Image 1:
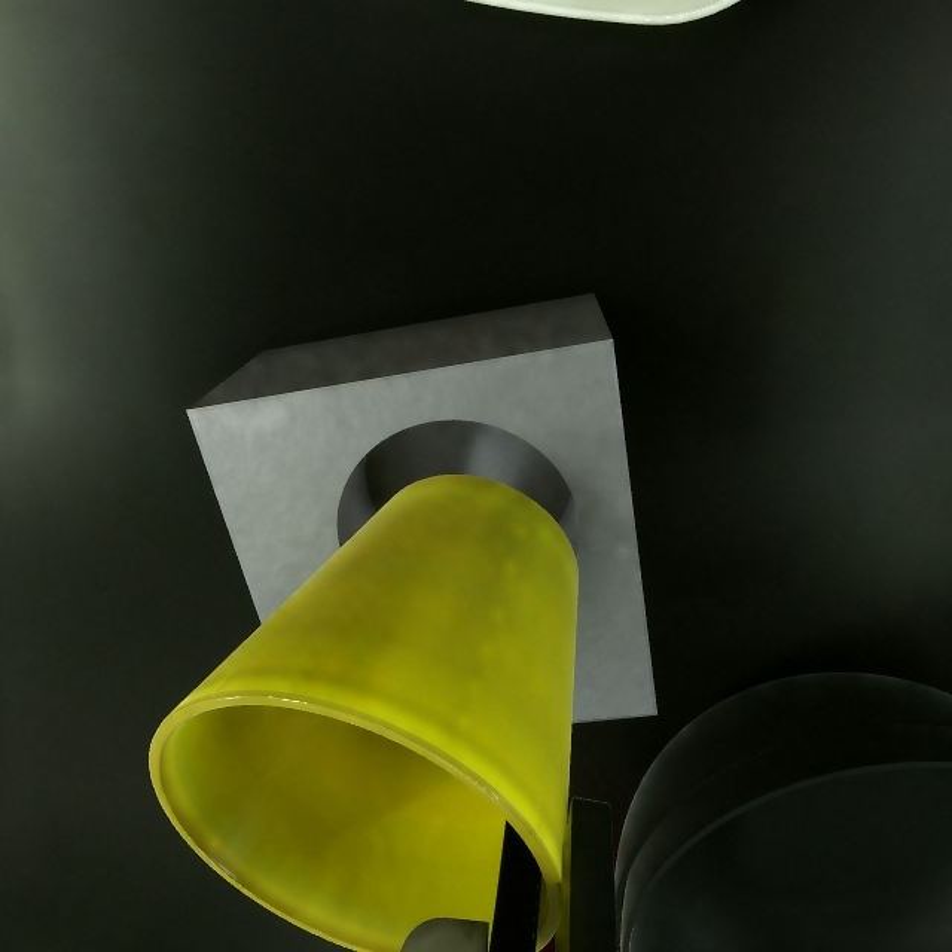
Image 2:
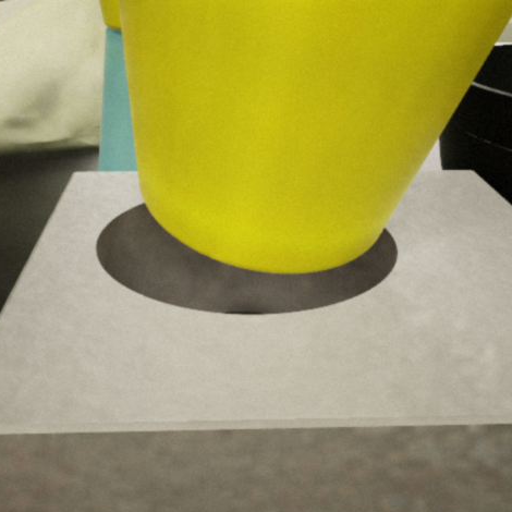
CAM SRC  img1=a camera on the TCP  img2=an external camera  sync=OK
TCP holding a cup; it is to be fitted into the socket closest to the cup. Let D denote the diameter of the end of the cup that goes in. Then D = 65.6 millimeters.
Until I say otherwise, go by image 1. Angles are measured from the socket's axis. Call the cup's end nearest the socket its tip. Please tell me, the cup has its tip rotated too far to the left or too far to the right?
Too far to the right.
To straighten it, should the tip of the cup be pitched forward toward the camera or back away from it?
The tip should be pitched back away from the camera.
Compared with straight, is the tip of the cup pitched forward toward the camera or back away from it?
The tip is pitched forward toward the camera.
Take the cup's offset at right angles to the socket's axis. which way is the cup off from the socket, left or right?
right
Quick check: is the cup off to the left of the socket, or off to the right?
It's off to the right.
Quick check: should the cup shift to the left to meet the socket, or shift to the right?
It should shift to the left.
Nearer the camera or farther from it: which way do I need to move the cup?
Nearer the camera.
